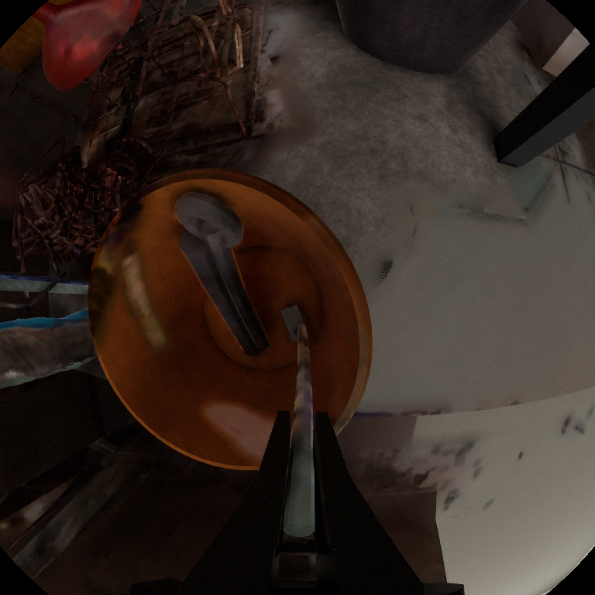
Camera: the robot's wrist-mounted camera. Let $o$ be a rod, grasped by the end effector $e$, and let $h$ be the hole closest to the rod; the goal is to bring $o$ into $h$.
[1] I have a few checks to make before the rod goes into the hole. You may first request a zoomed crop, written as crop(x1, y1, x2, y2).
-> crop(230, 280, 330, 380)
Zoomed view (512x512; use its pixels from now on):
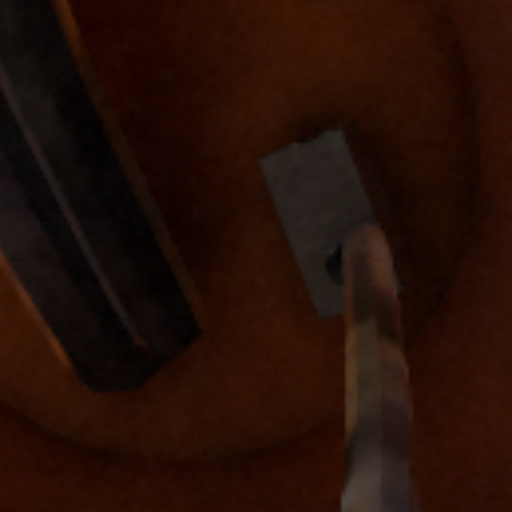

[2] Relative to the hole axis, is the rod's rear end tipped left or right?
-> right

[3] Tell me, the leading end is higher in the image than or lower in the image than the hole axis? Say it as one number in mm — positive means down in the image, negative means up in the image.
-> -5.1

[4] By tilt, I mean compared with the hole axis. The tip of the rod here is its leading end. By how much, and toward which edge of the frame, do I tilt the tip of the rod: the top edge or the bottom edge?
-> 7° toward the bottom edge

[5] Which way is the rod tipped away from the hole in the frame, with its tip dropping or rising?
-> rising

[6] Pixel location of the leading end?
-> x=366, y=245

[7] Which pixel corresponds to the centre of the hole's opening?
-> x=350, y=265

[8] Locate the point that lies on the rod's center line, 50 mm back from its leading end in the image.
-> x=365, y=322

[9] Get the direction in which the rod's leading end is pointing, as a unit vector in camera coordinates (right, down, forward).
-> [0.02, -0.17, 0.98]

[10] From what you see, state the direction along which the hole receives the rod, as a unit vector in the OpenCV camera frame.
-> [0.14, -0.05, 0.99]

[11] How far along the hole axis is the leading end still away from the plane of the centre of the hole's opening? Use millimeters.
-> Unclear from nearly end-on: probably 0 to 16 mm. A look from the side would settle it.

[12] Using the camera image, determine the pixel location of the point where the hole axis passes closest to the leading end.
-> x=347, y=268

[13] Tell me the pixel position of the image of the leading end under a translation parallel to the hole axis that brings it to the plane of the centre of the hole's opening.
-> x=368, y=243
